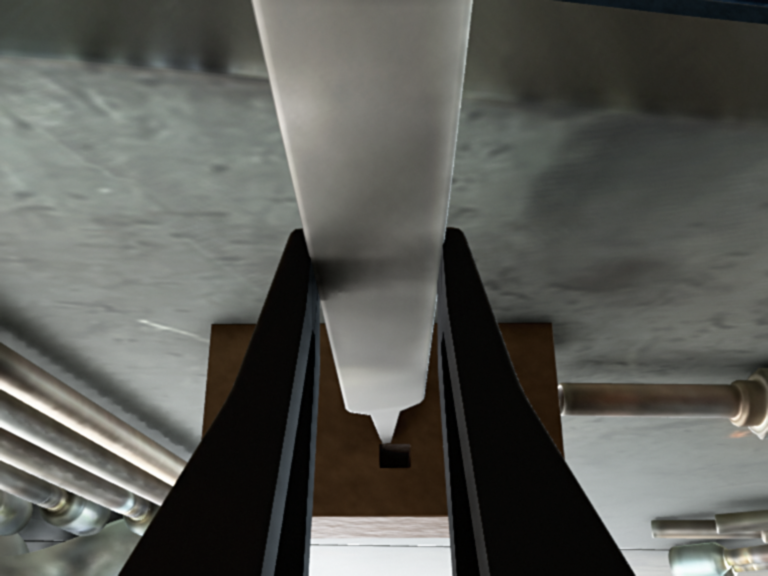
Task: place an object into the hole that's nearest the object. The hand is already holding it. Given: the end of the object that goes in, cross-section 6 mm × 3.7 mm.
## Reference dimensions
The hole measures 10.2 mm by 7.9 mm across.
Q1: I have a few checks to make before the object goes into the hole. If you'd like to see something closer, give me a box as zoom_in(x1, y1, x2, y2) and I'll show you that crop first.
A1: zoom_in(320, 380, 420, 480)
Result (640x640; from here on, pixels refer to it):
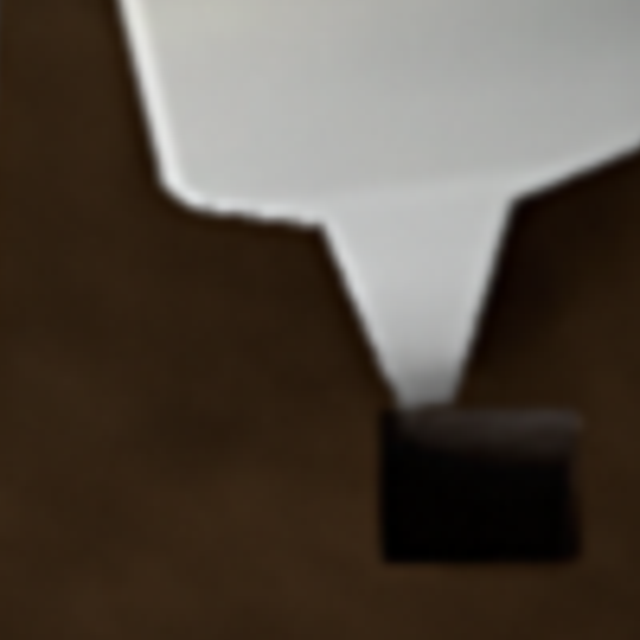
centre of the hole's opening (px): [479, 485]
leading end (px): [423, 384]
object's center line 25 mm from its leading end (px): [417, 282]
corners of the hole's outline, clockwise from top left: [378, 409], [578, 408], [581, 562], [378, 562]
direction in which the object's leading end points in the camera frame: [0.01, 0.35, 0.94]
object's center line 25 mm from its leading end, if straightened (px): [425, 236]
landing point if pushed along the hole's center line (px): [423, 398]
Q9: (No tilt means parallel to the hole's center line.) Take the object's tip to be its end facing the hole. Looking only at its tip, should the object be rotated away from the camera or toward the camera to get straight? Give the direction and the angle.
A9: Toward the camera, 5°
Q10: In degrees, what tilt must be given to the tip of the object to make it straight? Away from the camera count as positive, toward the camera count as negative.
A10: -5°
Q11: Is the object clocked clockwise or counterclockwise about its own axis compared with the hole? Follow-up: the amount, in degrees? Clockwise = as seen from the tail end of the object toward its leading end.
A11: 7 deg counterclockwise
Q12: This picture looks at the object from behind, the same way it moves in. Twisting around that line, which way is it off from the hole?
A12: Counterclockwise.
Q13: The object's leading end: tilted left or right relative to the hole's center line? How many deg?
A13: 1 deg right
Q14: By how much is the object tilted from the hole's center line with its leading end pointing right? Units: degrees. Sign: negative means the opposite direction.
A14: 1
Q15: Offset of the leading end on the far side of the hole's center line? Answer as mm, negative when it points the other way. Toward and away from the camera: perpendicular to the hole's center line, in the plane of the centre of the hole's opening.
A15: 4.4
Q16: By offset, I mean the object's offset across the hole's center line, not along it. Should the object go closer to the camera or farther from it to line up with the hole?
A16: Closer
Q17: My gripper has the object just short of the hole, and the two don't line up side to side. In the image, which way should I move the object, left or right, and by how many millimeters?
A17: Right, 2.9 mm
